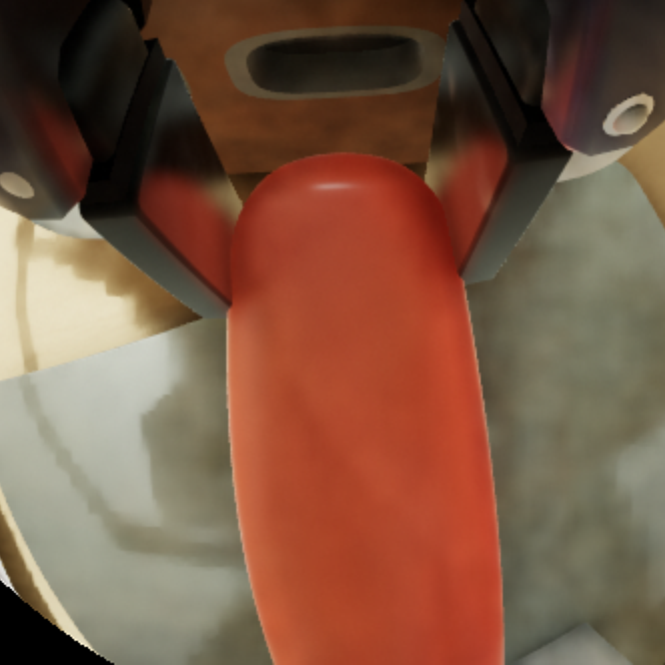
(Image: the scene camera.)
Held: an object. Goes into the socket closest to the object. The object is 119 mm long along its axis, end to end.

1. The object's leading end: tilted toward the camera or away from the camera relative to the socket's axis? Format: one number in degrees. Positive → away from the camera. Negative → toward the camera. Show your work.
If it were straight, the object would be seen about 65° from end-on
It's seen about 68° from end-on
Its tail end leans 68 - 65 = 3° away from the camera, so its leading end points toward the camera
=> -3

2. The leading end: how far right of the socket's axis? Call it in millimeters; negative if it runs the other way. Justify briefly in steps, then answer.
Leading end at (338, 159), socket at (335, 65)
Gap along the axis ≈ 20.8 mm
Pushed straight in, it lands at (336, 65)
Its miss has a component of 0.4 px right
Scale that way ≈ 5.02 px/mm
Offset = 0.4 / 5.02 = 0.1 mm
=> +0.1
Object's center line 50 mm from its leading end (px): (357, 456)
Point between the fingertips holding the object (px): (340, 251)
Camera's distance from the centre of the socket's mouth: 8.2 cm
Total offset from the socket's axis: 0.2 mm
